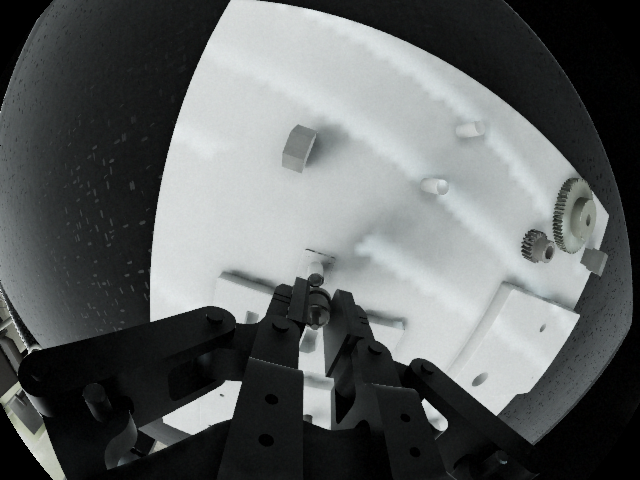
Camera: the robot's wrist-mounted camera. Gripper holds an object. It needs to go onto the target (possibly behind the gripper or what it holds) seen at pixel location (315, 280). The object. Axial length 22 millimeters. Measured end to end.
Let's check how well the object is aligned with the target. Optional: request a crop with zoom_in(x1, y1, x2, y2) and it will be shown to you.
zoom_in(280, 240, 380, 340)
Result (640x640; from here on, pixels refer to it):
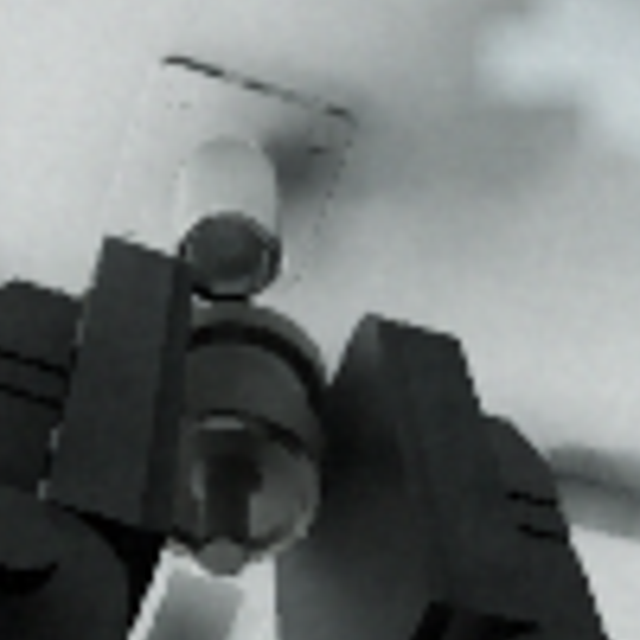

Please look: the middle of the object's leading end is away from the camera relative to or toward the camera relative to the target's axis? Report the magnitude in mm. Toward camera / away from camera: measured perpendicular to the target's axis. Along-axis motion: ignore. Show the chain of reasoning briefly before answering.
Leading end at x=231, y=380, target at x=227, y=258
Gap along the axis ≈ 2.3 mm
Pushed straight on, it lands at x=231, y=366
Its miss has a component of 107.7 px away from the camera
Scale that way ≈ 11.47 px/mm
Offset = 107.7 / 11.47 = 9.4 mm
Answer: 9.4 mm away

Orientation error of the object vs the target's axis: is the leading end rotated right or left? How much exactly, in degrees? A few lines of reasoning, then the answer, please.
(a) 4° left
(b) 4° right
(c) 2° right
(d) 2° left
Leading end at x=231, y=380
20 mm back along its center line: x=223, y=538
If it were straight, that would be at x=233, y=527
The difference has a component of 10.5 px left
At about 15.16 px/mm, that's 10.5 / 15.16 = 0.7 mm
Its tail end leans asin(0.7 / 20) = 2° that way, so its leading end points right
Answer: c
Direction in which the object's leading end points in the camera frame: [0.01, -0.32, 0.95]
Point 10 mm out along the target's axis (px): x=228, y=318
